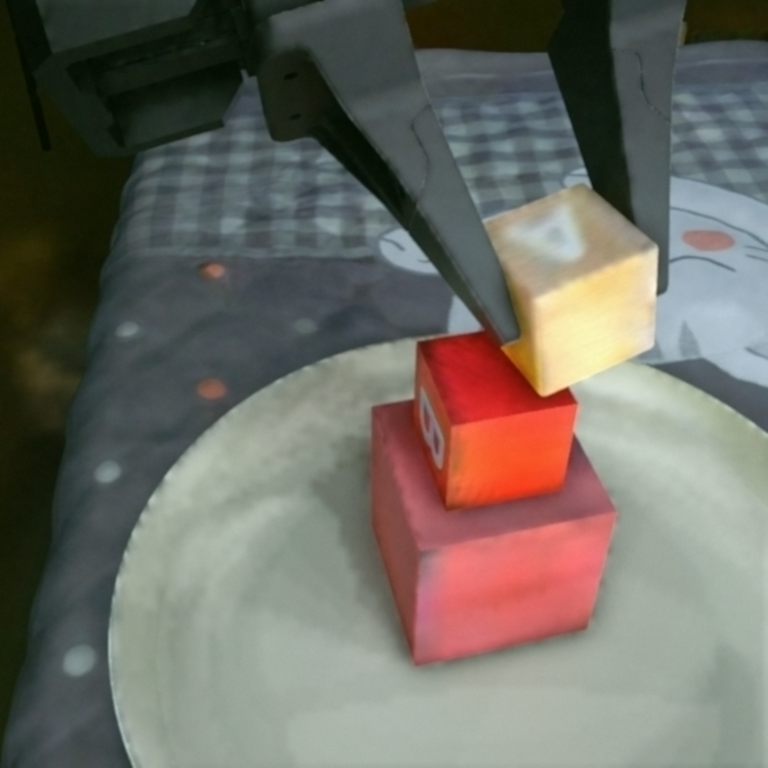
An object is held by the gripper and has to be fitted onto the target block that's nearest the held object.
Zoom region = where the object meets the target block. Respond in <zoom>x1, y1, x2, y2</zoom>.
<zoom>328, 150, 768, 590</zoom>
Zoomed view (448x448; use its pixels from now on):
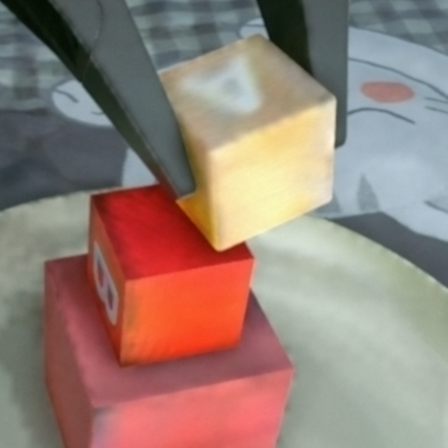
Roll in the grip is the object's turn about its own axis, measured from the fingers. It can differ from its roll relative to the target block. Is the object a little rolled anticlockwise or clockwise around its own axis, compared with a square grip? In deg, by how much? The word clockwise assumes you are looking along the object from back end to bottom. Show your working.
Across its bottom, its midline runs from (184, 214) to (297, 165)
Square in the fingers, that would run from (181, 209) to (301, 170)
So it's rolled about 8° anticlockwise
Answer: Anticlockwise, 8°
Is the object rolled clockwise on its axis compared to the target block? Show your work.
Across its bottom, its midline runs from (184, 214) to (297, 165)
Matched to the target block, that would run from (180, 208) to (302, 171)
So it's rolled about 9° anticlockwise
Answer: No
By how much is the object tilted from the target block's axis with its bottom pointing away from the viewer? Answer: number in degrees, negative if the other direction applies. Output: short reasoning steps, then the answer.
If it were straight, the object would be seen about 51° from end-on
It's seen about 47° from end-on
Its back end leans 51 - 47 = 4° toward the viewer, so its bottom points away from the viewer
Answer: +4
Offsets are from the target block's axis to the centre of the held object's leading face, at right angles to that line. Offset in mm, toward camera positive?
-6.7 mm
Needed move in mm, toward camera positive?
6.7 mm
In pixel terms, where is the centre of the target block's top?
(169, 225)
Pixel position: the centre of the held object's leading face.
(241, 189)
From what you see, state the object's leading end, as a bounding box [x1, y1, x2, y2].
[154, 131, 334, 255]
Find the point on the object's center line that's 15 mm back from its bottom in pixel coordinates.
(239, 139)
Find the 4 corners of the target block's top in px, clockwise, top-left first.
(88, 194), (208, 174), (256, 258), (125, 282)
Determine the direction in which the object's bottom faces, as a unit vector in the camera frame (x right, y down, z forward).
[0.17, 0.69, 0.70]
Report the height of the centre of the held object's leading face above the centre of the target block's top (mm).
7.3 mm
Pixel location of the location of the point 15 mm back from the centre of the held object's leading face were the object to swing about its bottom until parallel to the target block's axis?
(250, 136)
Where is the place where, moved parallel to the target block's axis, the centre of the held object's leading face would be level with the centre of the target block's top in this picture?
(237, 214)
